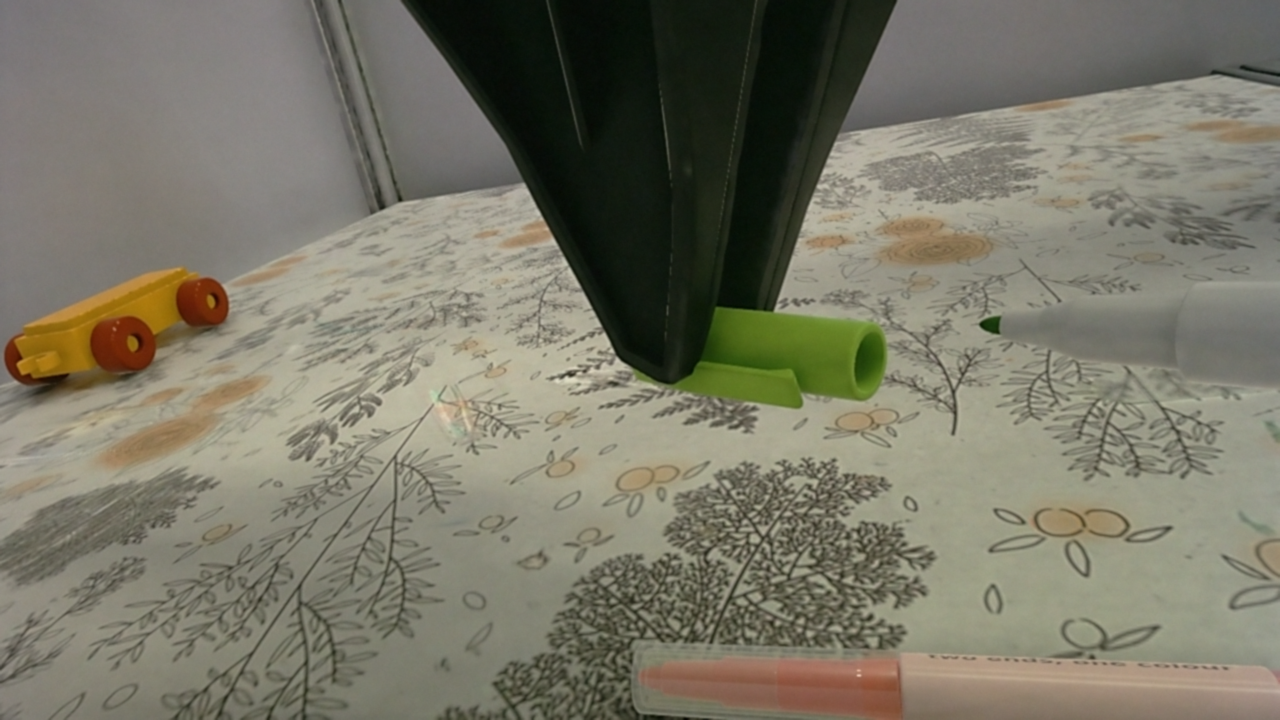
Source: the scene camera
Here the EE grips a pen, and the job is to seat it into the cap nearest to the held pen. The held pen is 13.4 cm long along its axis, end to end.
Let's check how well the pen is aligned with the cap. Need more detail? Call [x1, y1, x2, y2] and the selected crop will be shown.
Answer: [760, 40, 1250, 530]
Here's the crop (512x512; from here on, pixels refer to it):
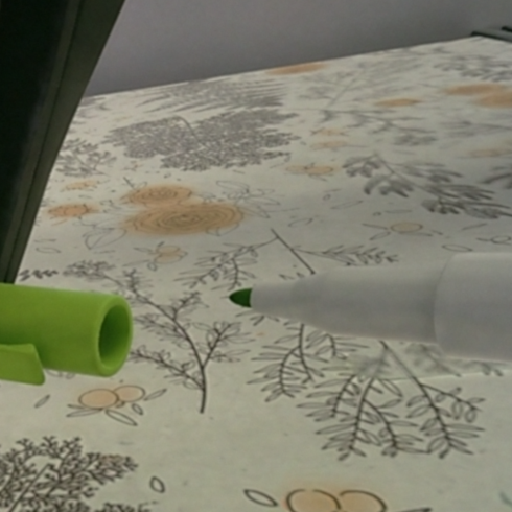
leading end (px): (229, 297)
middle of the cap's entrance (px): (113, 336)
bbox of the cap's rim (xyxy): [98, 305, 128, 367]
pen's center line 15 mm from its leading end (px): (361, 302)
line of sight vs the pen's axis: 59°
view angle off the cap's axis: 64°
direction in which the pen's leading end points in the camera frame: [-0.59, -0.07, 0.80]
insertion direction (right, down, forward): [-0.74, -0.12, 0.66]
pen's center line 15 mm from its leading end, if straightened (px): (371, 309)
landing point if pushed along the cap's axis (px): (117, 287)

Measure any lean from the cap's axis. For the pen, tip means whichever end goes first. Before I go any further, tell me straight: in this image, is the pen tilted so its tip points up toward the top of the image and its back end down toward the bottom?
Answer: No

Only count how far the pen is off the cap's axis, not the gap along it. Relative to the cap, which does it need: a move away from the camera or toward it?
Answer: away

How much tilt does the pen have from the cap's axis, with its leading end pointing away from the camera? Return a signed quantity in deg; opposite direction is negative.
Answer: +12
